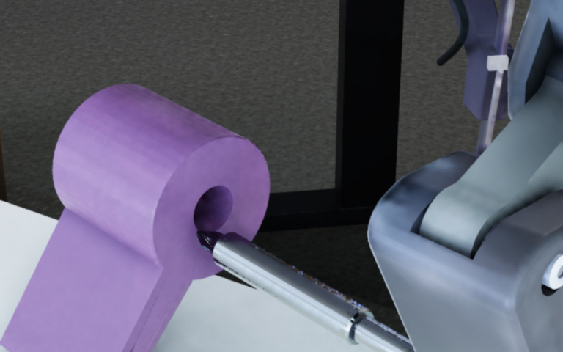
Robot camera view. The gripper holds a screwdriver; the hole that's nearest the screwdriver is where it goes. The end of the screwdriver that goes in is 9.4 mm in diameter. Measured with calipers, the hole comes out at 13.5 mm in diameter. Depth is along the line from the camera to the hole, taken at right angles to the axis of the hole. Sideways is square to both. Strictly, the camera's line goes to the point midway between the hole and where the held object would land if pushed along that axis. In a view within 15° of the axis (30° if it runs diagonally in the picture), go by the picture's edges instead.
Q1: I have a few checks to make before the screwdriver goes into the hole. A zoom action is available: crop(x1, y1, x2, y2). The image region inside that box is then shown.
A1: crop(100, 130, 270, 300)
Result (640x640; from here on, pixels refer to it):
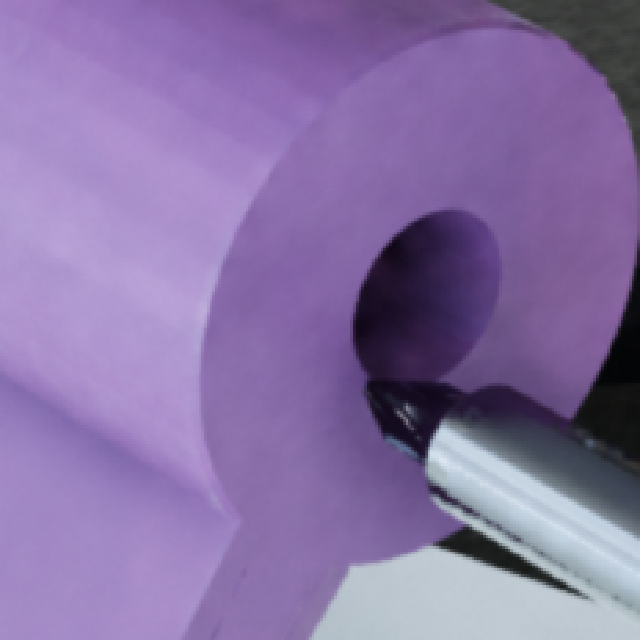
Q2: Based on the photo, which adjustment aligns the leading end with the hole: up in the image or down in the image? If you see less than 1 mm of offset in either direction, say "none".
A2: Up
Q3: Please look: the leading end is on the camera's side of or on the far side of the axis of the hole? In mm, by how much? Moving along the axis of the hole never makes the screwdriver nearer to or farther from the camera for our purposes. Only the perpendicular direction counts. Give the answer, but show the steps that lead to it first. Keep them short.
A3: Leading end at [369, 384], hole at [427, 300]
Gap along the axis ≈ 0.7 mm
Pushed straight in, it lands at [362, 380]
Its miss has a component of 16.3 px towards the camera
Scale that way ≈ 9.71 px/mm
Offset = 16.3 / 9.71 = 1.7 mm
Final answer: Camera's side, 1.7 mm
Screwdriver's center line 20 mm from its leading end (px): [562, 498]
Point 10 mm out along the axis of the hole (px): [523, 354]
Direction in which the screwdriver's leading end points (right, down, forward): [-0.68, -0.35, 0.64]
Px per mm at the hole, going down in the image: 14.5
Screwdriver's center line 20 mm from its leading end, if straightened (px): [561, 498]
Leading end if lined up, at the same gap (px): [434, 304]
